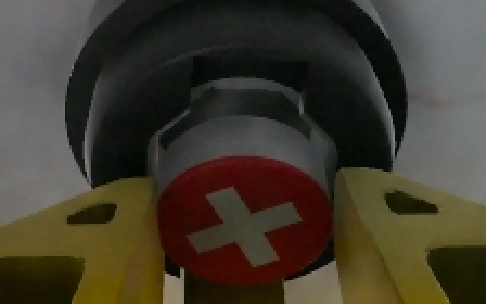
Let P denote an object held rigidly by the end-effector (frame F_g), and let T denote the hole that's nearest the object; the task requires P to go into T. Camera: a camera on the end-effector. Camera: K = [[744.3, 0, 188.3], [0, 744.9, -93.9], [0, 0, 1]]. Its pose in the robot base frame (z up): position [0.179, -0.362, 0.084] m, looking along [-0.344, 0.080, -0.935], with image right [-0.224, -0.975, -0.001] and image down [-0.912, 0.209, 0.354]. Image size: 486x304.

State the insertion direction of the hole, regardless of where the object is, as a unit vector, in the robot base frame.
[0.00, 0.00, -1.00]
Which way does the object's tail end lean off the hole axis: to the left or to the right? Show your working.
Leading end at (240, 177)
10 mm back along its center line: (244, 242)
If it were straight, that would be at (246, 235)
The difference has a component of 2.5 px to the left
At about 8.36 px/mm, that's 2.5 / 8.36 = 0.3 mm
Its tail end leans asin(0.3 / 10) = 2° that way, so its leading end points to the right
Answer: Left
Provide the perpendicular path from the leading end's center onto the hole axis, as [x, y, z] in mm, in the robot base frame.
[-0.5, -0.2, 0.0]
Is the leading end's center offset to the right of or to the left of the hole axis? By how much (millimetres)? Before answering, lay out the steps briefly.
Leading end at (240, 177), hole at (241, 164)
Gap along the axis ≈ 3.0 mm
Pushed straight in, it lands at (239, 162)
Its miss has a component of 1.9 px to the left
Scale that way ≈ 7.37 px/mm
Offset = 1.9 / 7.37 = 0.3 mm
Answer: Left, 0.3 mm
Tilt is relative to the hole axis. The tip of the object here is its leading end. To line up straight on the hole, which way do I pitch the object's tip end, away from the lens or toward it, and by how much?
Away from the lens, 6°
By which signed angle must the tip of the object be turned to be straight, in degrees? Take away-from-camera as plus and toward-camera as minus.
+6°
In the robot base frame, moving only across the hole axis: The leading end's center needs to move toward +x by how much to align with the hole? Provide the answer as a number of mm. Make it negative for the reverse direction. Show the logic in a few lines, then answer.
Move to the right ≈ 0.3 mm, along [-0.12, -0.99, 0.00]
Move further from the camera ≈ 0.5 mm, along [-0.99, 0.12, 0.00]
x: 0.3 × -0.12 + 0.5 × -0.99 = -0.5 mm
Answer: -0.5
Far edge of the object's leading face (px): (246, 234)
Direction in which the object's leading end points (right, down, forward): [0.02, -0.45, 0.89]
